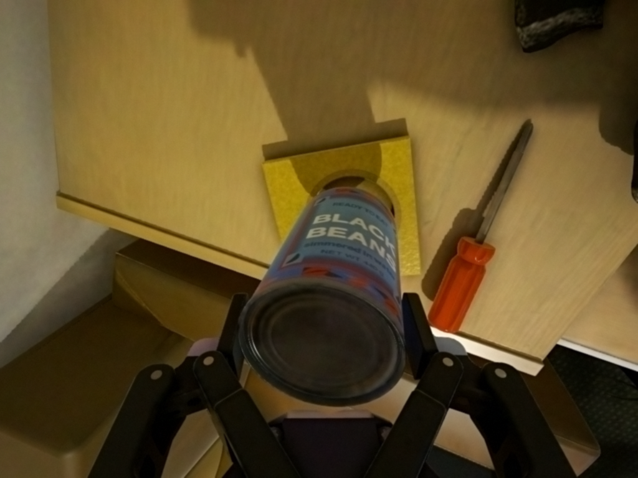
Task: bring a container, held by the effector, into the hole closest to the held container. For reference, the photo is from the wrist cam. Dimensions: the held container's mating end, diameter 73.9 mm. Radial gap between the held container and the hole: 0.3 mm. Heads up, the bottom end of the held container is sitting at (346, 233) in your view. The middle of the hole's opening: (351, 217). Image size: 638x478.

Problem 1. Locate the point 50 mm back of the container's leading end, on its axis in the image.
(337, 271)
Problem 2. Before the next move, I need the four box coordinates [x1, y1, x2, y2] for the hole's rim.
[311, 176, 394, 255]
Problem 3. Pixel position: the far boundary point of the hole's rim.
(340, 253)
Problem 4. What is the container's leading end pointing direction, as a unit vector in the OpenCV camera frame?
[0.19, -0.47, 0.86]
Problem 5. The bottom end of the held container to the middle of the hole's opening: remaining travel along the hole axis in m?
Hard to tell from this far: about 0.0440 to 0.0730 m. A closer look would settle it.
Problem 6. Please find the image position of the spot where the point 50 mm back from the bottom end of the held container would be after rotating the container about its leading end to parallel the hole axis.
(336, 264)
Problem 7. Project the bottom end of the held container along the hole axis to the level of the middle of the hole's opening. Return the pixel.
(353, 213)
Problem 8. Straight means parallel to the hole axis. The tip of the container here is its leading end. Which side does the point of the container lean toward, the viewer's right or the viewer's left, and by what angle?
The viewer's left, 2°
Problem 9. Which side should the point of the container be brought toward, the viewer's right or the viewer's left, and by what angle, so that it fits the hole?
The viewer's right, 2°
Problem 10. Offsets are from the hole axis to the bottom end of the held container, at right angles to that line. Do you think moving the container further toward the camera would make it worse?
Yes
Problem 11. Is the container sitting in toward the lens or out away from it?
in
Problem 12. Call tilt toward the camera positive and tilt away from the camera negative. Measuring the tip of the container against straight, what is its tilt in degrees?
+5°
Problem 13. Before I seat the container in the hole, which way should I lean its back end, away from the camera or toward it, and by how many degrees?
Toward the camera, by 5 degrees.
